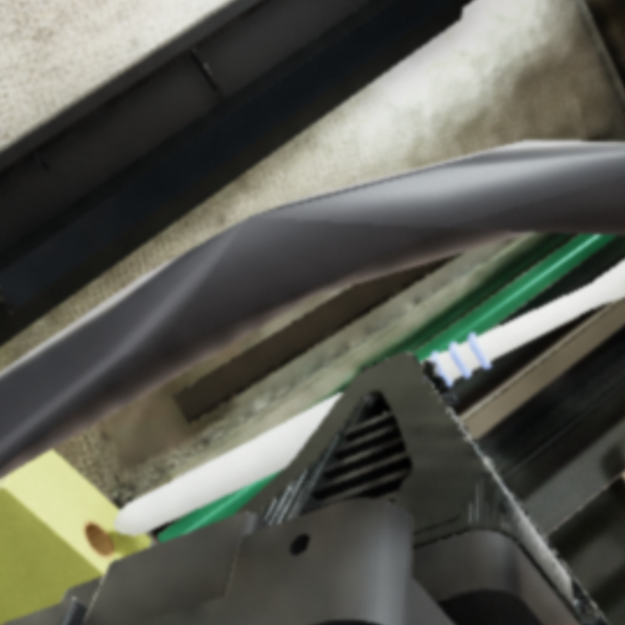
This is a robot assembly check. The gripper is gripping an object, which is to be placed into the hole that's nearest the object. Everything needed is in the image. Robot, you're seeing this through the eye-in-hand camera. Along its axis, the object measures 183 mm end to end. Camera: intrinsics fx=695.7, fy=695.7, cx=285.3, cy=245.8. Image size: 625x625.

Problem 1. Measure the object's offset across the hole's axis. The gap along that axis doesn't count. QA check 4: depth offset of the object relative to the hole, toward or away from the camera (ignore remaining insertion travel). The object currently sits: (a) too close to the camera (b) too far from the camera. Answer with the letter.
b
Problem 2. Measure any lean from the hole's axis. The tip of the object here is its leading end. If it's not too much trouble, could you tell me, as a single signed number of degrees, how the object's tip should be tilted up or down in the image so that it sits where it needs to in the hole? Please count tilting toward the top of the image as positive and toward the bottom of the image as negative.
-4°
